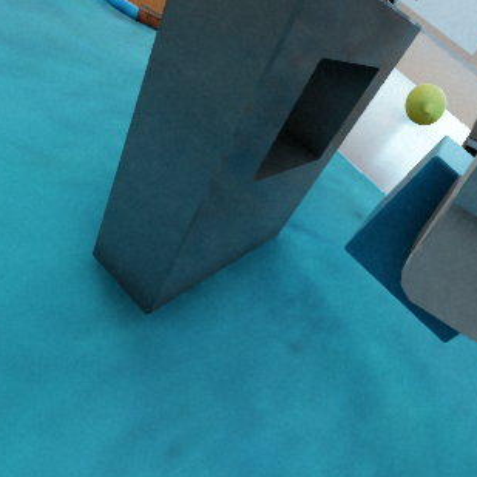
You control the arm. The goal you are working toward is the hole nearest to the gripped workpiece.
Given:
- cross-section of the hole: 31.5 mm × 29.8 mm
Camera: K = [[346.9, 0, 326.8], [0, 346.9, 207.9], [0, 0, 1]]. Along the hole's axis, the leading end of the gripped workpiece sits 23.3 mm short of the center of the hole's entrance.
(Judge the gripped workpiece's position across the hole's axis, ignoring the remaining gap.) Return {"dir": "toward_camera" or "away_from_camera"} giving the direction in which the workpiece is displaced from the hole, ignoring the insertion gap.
{"dir": "away_from_camera"}
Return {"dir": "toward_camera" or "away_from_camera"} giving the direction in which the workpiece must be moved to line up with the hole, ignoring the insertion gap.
{"dir": "toward_camera"}
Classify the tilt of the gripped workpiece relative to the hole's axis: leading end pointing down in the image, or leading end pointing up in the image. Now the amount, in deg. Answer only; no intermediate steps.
Up, 1.2 degrees
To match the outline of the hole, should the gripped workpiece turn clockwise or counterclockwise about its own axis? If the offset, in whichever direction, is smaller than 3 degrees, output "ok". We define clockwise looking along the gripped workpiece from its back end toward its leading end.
ok
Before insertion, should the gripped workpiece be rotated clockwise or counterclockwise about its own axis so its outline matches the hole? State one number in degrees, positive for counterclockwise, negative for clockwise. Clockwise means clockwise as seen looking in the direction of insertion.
1.9
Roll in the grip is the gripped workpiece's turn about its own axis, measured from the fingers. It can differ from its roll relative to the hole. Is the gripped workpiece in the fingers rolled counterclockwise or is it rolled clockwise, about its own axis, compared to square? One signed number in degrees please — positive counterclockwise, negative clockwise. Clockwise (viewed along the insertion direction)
-1.9
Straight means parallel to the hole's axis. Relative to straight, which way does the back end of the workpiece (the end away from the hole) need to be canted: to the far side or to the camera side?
Camera side
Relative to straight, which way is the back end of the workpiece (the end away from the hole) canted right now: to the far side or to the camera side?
Far side
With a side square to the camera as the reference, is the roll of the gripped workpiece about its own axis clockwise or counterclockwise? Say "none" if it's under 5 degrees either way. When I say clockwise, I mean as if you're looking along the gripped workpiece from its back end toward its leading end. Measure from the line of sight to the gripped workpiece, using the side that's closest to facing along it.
Counterclockwise
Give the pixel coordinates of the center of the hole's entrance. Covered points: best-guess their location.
(320, 121)
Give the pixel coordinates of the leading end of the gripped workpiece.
(398, 186)
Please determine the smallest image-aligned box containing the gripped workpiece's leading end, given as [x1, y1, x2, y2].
[341, 132, 446, 249]
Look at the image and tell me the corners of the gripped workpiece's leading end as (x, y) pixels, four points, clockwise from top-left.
(446, 132), (435, 154), (341, 249), (375, 206)
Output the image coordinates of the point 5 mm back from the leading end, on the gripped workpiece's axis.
(414, 201)
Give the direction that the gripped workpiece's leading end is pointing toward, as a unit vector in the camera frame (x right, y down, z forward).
[-0.73, -0.68, 0.06]
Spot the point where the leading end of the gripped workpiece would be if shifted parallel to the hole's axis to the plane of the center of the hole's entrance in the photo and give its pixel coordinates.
(324, 121)
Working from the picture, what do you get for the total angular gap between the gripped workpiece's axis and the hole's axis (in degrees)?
5.7 degrees
